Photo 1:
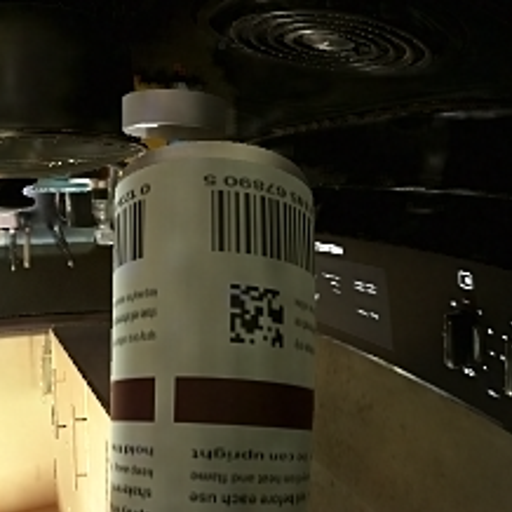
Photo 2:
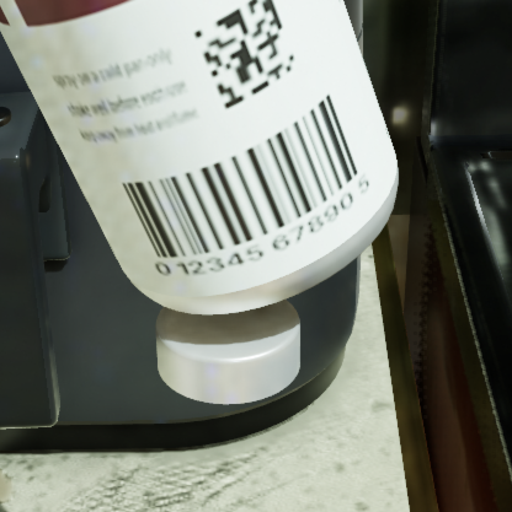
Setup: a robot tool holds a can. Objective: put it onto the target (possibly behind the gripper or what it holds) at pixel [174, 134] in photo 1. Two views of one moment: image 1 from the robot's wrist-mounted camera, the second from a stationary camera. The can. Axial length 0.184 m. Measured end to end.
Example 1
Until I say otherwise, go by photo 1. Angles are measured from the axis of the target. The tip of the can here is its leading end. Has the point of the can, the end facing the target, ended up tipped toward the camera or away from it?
Away from it

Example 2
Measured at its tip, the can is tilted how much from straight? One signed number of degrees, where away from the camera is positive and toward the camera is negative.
+20°

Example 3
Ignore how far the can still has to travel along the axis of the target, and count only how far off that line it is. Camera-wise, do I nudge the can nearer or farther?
nearer

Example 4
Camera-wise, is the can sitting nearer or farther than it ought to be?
farther

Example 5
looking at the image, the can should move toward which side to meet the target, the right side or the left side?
the left side

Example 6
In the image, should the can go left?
Yes

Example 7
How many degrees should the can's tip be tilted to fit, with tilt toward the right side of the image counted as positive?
2°

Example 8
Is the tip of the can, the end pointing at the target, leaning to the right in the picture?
No

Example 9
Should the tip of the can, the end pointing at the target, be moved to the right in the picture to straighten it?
Yes
